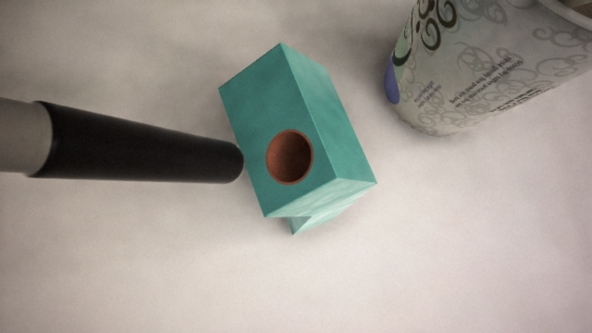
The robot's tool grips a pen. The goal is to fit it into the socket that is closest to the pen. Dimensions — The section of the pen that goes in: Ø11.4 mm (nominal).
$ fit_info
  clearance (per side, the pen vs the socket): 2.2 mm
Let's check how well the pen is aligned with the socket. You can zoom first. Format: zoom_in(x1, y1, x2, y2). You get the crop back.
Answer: zoom_in(70, 40, 340, 310)
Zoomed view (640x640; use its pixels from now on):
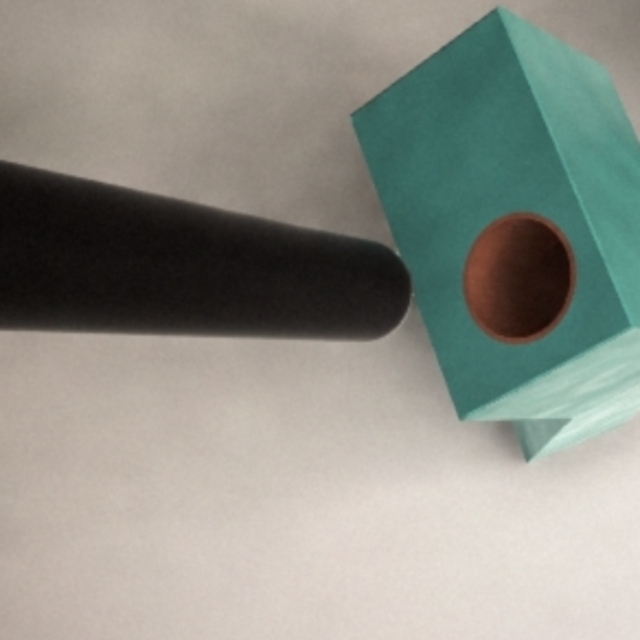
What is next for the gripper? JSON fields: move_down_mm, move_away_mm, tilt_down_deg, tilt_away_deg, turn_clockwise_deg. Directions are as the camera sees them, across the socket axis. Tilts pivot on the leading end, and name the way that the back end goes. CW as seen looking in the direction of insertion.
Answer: {"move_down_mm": -4.4, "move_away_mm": 1.0, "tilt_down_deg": 0, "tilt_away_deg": 1, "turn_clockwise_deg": 0}
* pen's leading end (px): [383, 293]
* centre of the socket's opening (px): [517, 278]
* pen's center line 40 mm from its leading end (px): [61, 254]
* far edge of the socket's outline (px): [468, 270]
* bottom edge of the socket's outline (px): [508, 337]
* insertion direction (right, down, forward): [0.51, 0.08, 0.86]
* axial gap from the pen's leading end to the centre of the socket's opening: 28.3 mm
